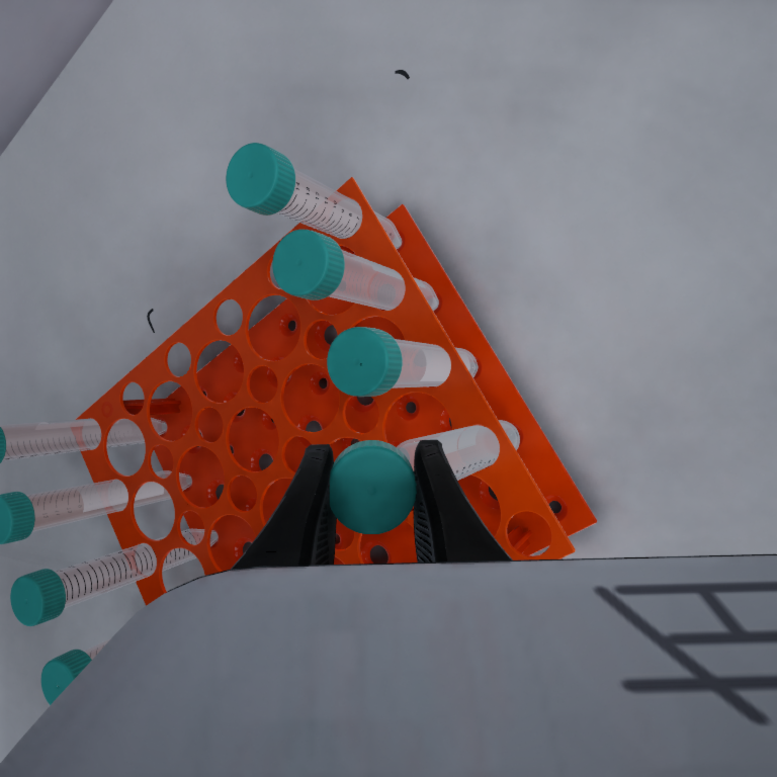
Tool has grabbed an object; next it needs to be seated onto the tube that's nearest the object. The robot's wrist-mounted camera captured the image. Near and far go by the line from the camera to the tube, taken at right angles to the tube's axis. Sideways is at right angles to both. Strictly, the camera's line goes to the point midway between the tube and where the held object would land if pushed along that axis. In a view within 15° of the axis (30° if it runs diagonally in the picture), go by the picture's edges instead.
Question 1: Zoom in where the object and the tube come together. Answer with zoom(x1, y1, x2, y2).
zoom(260, 380, 450, 570)
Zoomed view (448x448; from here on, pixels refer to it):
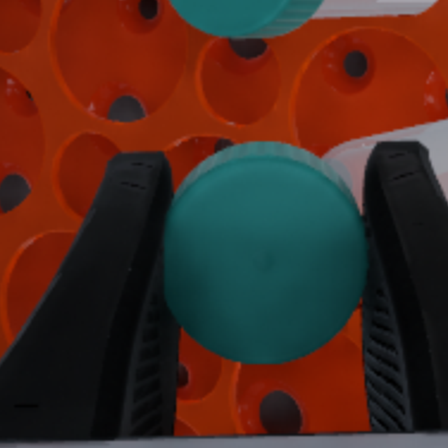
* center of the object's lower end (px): [263, 242]
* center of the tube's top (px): [365, 207]
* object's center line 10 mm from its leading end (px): [263, 260]
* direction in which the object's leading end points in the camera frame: [-0.02, -0.03, 1.00]
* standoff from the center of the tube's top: 27.3 mm
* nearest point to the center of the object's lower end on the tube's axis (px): [264, 242]
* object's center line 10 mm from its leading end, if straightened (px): [217, 258]
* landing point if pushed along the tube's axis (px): [365, 207]
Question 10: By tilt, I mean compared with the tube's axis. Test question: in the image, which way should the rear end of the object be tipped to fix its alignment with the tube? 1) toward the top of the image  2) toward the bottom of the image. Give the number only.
1
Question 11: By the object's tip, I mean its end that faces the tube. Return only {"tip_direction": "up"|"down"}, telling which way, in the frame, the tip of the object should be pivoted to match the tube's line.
{"tip_direction": "down"}
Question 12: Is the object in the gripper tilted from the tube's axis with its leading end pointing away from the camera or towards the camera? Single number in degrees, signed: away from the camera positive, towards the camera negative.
25
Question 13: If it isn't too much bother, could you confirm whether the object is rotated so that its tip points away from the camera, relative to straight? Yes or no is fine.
Yes
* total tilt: 27°
